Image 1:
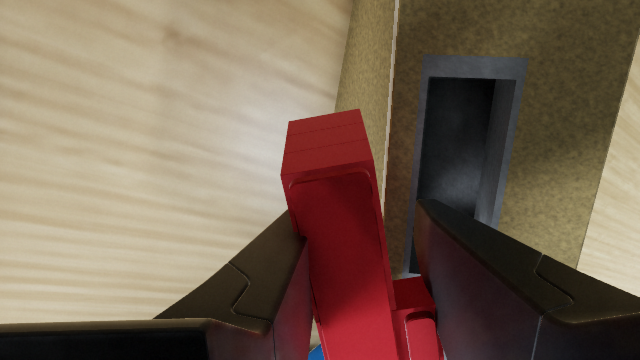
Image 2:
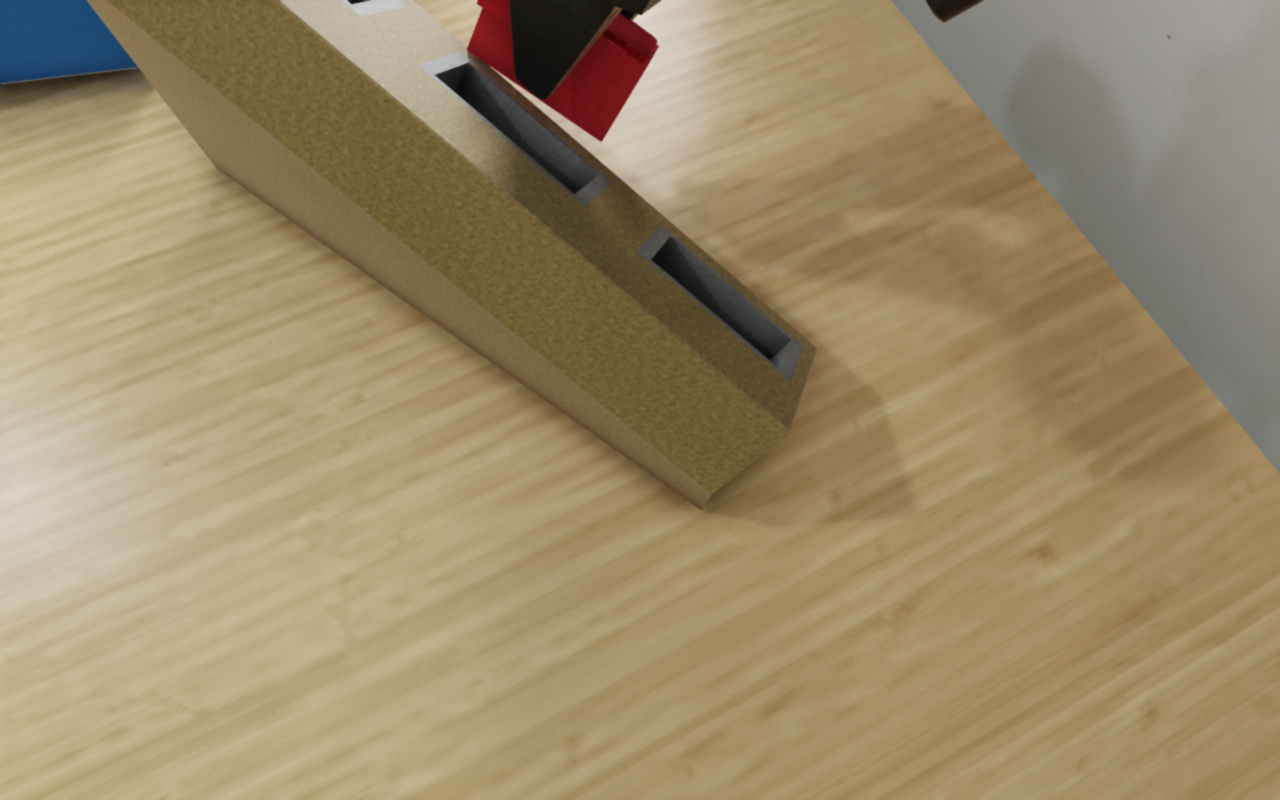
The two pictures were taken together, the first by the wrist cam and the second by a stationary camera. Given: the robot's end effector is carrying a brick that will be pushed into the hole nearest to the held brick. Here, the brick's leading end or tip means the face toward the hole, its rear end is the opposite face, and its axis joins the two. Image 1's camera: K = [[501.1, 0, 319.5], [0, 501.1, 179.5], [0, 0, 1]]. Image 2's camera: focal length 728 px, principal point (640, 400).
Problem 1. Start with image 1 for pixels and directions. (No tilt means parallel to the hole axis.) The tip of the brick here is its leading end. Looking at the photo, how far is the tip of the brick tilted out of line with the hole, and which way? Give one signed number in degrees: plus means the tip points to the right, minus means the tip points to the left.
-7.2°
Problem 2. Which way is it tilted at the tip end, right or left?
left
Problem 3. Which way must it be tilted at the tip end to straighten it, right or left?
right
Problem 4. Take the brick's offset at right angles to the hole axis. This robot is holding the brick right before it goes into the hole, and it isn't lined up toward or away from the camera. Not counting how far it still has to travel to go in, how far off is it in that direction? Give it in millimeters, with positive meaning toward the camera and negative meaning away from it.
-4.0 mm
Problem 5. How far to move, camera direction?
4.0 mm toward the camera.
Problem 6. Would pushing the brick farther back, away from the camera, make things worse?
Yes
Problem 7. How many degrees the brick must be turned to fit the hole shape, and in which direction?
11.1° clockwise
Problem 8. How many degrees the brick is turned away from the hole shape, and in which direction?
11.1° counterclockwise
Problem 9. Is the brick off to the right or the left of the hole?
It's off to the left.
